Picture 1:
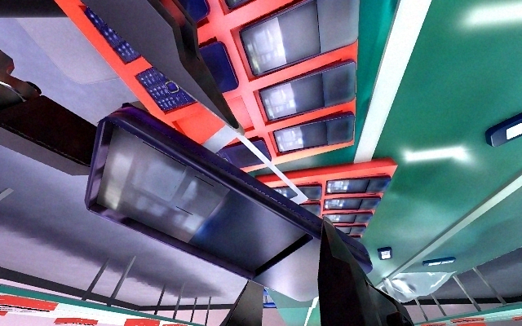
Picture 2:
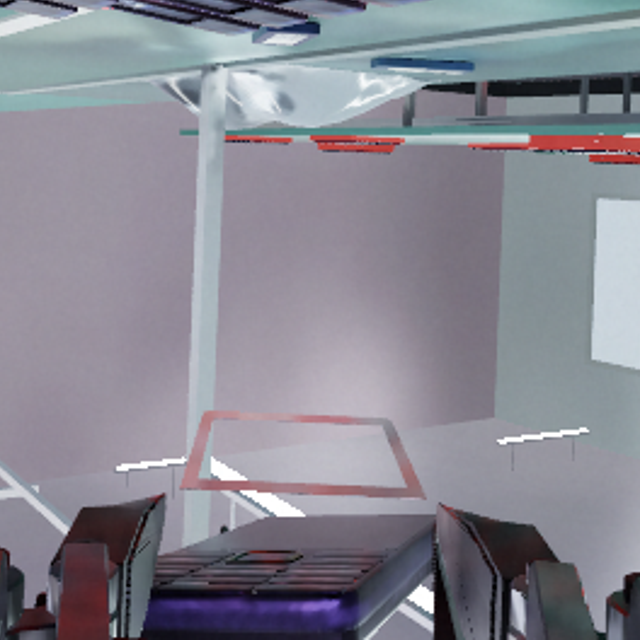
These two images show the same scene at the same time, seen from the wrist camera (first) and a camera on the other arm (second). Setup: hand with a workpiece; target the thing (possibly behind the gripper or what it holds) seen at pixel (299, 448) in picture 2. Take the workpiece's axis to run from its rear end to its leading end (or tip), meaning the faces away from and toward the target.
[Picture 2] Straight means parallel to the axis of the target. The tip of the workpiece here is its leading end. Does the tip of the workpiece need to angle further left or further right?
Further right
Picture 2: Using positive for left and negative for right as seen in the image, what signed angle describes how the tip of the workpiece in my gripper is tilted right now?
5°
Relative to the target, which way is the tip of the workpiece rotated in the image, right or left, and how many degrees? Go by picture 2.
Left, 5 degrees
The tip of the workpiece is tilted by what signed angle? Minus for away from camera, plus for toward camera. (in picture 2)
-12°
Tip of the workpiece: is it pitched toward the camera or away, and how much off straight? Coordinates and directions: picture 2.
Away, 12°
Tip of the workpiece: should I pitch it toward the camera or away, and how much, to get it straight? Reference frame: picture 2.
Toward, 12°
